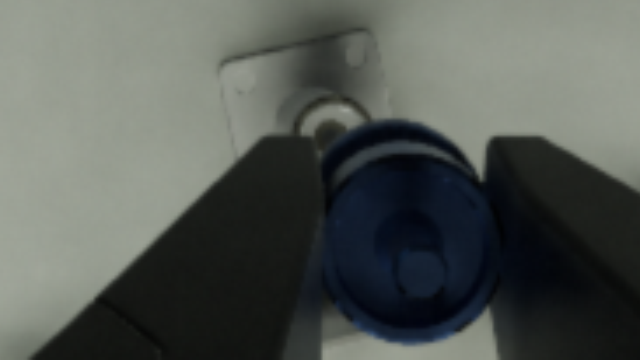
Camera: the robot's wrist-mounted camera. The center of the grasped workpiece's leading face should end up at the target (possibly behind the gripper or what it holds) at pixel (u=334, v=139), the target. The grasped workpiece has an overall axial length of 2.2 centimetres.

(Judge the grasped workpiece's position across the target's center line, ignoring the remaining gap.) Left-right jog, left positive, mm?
1.3 mm
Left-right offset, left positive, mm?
-1.3 mm
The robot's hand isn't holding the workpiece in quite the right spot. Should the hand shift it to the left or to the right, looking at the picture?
It should shift it to the left.
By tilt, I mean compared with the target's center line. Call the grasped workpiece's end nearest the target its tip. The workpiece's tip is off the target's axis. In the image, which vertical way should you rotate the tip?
Down
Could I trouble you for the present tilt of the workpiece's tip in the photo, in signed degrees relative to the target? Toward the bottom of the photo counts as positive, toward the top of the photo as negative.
-3°
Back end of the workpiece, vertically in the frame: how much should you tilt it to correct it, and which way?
3°, up
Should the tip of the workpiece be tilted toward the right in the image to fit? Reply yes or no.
no
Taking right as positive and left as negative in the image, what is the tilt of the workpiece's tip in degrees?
6°
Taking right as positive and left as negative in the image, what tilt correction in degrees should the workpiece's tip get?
-6°
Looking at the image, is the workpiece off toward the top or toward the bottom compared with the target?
It's off toward the bottom of the image.
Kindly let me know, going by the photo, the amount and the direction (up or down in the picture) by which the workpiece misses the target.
Down, 3.5 mm
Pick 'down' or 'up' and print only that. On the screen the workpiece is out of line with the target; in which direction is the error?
down
